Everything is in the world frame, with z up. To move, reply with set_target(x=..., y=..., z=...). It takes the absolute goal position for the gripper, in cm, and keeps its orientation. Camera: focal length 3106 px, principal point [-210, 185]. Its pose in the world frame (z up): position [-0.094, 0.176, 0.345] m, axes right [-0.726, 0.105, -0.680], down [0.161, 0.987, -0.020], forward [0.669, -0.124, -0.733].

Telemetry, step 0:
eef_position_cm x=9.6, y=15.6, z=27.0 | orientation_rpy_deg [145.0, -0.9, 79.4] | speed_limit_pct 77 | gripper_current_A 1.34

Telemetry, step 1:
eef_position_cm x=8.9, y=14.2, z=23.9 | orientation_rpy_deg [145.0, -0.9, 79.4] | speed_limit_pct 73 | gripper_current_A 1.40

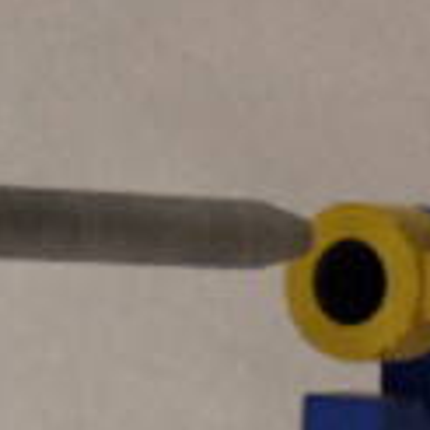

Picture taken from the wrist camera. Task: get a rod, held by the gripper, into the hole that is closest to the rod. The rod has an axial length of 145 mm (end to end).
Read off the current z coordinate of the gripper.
23.9
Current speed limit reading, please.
73%
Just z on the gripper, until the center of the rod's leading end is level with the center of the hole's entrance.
set_target(x=8.9, y=14.2, z=23.1)
